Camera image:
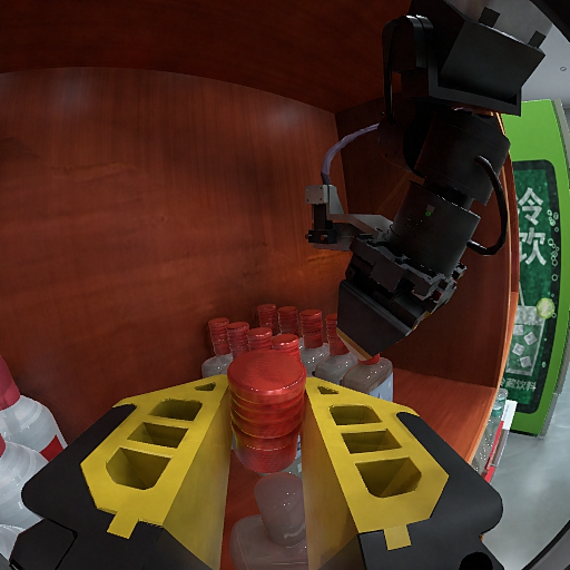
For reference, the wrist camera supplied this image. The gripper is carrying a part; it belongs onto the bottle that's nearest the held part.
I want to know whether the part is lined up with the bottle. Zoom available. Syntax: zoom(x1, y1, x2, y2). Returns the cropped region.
zoom(160, 310, 420, 570)
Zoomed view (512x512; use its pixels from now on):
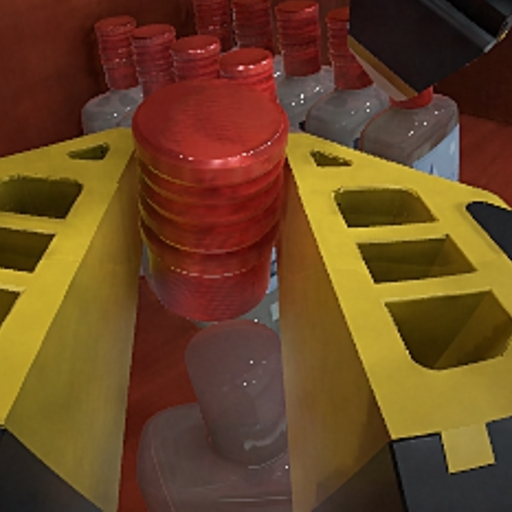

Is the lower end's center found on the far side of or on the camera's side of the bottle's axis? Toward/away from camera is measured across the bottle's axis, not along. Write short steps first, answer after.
Lower end at [210, 278], bottle at [233, 352]
Gap along the axis ≈ 16.8 mm
Pushed straight on, it lands at [223, 337]
Its miss has a component of 16.6 px away from the camera
Scale that way ≈ 3.69 px/mm
Offset = 16.6 / 3.69 = 4.5 mm
Answer: Far side

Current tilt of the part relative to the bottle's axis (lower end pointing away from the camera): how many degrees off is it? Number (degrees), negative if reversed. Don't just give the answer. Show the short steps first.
If it were straight, the part would be seen about 48° from end-on
It's seen about 39° from end-on
Its rear end leans 48 - 39 = 9° towards the camera, so its lower end points away from the camera
Answer: 9

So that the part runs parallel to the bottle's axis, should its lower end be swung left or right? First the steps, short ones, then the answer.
Lower end at [210, 278]
30 mm back along its center line: [210, 150]
If it were straight, that would be at [183, 136]
The difference has a component of 23.9 px right
At about 6.66 px/mm, that's 23.9 / 6.66 = 3.6 mm
Its rear end leans asin(3.6 / 30) = 7° that way, so its lower end points left
Answer: Right
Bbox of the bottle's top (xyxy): [185, 319, 282, 389]
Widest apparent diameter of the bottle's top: 98 px
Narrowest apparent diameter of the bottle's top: 69 px
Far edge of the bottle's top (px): [226, 319]
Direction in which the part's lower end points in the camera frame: [-0.03, 0.95, 0.30]
